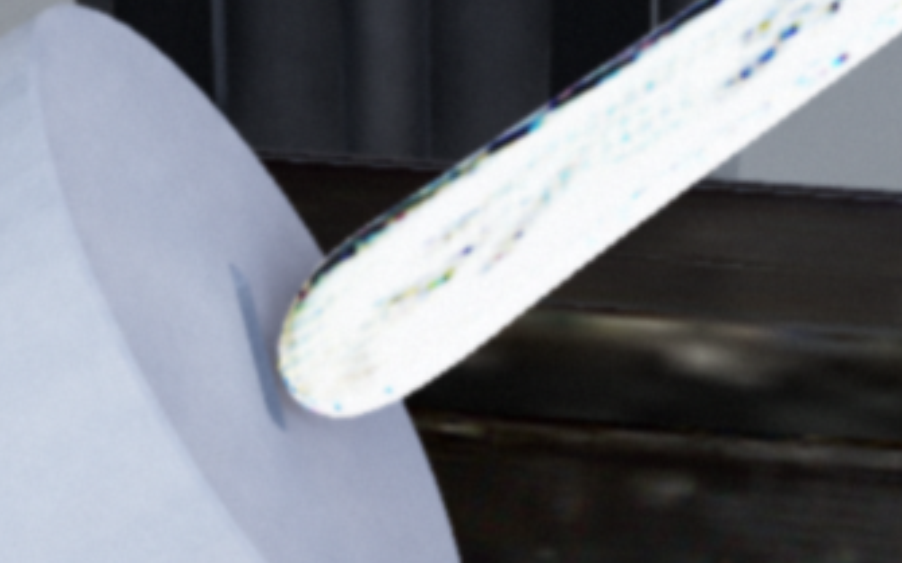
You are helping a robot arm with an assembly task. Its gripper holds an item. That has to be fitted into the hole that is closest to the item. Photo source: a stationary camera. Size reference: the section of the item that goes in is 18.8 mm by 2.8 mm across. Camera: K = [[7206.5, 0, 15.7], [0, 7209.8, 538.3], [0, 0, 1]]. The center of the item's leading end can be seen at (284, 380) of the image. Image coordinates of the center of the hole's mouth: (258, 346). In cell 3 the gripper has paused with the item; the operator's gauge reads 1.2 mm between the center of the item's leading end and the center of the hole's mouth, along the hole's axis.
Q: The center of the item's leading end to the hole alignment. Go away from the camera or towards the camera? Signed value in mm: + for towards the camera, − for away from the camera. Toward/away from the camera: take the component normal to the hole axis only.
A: -2.1
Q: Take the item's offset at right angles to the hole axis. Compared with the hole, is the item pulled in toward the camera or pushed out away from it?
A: Pulled in
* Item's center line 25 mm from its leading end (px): (512, 223)
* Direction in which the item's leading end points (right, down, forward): [-0.77, 0.53, 0.36]
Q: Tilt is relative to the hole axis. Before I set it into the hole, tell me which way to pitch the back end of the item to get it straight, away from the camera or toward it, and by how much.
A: Away from the camera by 2°
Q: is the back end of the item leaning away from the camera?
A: no
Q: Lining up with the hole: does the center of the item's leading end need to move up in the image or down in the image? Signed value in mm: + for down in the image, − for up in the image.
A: -3.7
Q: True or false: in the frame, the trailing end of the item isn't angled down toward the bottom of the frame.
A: True
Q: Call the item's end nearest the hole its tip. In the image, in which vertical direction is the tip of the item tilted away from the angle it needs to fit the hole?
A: Down
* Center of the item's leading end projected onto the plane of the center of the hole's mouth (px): (273, 387)
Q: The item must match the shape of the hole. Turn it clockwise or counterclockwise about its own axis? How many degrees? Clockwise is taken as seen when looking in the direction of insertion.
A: 0°
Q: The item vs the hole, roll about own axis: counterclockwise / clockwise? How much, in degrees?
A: 0°
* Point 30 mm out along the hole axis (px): (549, 179)
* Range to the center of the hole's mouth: 62.9 cm
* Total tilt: 5°
